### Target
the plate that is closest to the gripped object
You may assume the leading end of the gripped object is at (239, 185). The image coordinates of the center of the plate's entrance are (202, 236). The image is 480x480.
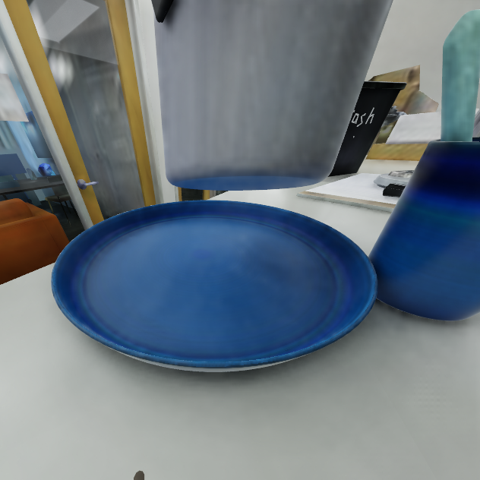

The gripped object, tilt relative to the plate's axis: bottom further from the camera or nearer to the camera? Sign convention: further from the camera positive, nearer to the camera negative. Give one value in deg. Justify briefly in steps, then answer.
If it were straight, the gripped object would be seen about 80° from end-on
It's seen about 95° from end-on
Its top leans 95 - 80 = 15° further from the camera, so its bottom points nearer to the camera
So: -15
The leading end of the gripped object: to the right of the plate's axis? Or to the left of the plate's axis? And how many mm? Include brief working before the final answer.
Bottom at (239, 185), plate at (202, 236)
Gap along the axis ≈ 38.3 mm
Pushed straight in, it lands at (233, 233)
Its miss has a component of 30.2 px to the right
Scale that way ≈ 1.09 px/mm
Offset = 30.2 / 1.09 = 27.7 mm
So: 27.7 mm right
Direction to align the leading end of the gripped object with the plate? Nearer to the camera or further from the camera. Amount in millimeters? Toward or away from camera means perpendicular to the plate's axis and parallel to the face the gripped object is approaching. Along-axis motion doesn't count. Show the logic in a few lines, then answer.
Bottom at (239, 185), plate at (202, 236)
Gap along the axis ≈ 38.3 mm
Pushed straight in, it lands at (233, 233)
Its miss has a component of 3.8 px further from the camera
Scale that way ≈ 0.44 px/mm
Offset = 3.8 / 0.44 = 8.6 mm
So: 8.6 mm nearer
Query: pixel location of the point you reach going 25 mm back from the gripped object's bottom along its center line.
(244, 145)
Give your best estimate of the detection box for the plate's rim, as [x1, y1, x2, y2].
[56, 201, 373, 360]
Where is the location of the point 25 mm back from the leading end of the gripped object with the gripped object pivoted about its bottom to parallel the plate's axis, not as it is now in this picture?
(244, 144)
